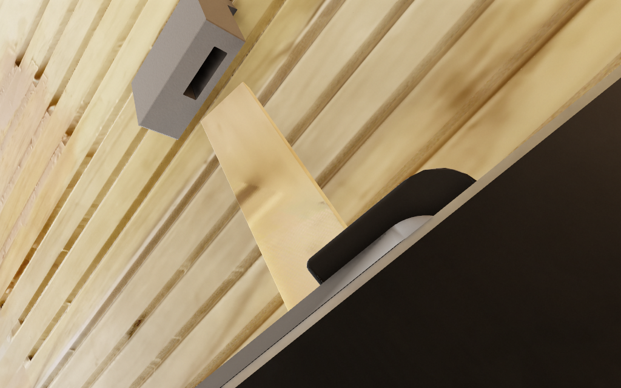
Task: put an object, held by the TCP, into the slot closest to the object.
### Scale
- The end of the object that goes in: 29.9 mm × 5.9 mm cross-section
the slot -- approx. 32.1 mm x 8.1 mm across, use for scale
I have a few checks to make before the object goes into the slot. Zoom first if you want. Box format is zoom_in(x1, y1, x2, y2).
zoom_in(120, 0, 400, 280)
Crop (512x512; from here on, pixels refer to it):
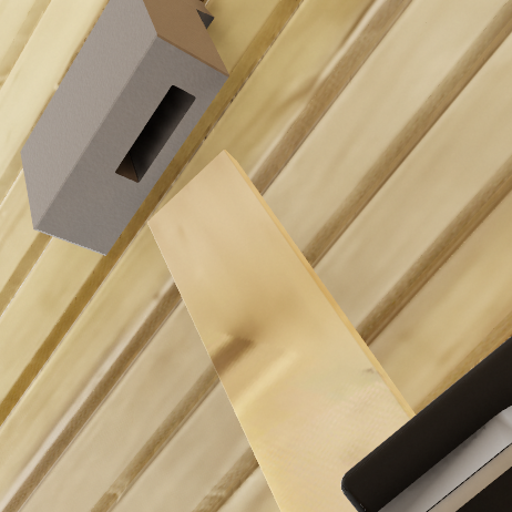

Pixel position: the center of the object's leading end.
[191, 191]

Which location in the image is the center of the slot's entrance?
[154, 135]

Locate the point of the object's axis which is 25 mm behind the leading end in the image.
[216, 234]

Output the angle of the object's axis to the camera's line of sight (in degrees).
29.4

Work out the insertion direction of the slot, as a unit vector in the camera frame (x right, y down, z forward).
[-0.33, -0.69, 0.64]

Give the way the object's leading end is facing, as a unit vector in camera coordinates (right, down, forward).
[-0.38, -0.58, 0.72]

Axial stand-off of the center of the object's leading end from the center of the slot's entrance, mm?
21.8 mm

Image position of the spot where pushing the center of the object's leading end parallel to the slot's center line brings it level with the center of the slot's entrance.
[175, 149]

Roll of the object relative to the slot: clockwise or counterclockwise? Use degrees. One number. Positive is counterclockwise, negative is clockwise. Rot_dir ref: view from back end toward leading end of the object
-15.3

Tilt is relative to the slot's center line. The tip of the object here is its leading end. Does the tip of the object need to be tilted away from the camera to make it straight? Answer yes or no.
no

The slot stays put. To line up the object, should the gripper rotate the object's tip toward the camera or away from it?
Rotate the tip 7.4° toward the camera.

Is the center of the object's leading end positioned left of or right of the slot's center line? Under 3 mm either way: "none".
right

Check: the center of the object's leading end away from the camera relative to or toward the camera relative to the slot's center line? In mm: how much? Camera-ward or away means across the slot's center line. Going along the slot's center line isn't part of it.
6.4 mm away

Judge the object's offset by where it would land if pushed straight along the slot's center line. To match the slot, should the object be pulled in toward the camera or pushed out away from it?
Pulled in

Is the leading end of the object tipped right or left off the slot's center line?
left

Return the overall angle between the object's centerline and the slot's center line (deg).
8.7
